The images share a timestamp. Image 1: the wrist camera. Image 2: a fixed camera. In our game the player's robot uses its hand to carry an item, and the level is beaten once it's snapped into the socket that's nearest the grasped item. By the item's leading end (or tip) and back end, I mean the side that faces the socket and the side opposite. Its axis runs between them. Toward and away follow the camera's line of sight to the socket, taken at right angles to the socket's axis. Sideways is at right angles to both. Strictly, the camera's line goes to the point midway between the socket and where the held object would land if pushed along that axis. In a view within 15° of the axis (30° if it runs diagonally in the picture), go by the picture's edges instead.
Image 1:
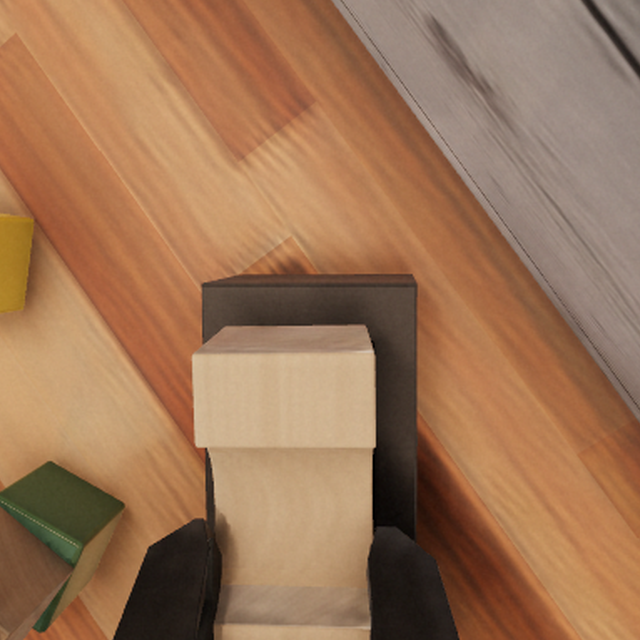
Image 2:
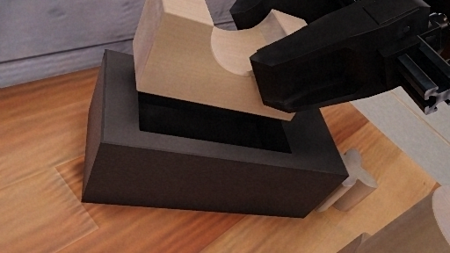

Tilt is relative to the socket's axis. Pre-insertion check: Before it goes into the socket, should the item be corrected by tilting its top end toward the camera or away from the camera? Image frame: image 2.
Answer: Its top end should be tilted 5° toward the camera.
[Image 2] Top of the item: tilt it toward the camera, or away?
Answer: Toward
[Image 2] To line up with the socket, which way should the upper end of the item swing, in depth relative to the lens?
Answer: Toward the lens
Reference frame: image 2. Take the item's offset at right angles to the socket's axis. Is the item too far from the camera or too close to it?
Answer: Too close to the camera, by 2.5 mm.
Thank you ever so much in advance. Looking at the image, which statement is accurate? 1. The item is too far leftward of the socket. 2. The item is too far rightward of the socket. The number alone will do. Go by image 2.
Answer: 1
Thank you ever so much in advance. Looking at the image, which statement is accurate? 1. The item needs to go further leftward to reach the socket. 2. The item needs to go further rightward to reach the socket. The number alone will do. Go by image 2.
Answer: 2
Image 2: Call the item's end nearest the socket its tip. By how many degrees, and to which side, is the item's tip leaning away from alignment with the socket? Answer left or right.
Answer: 2 degrees, right
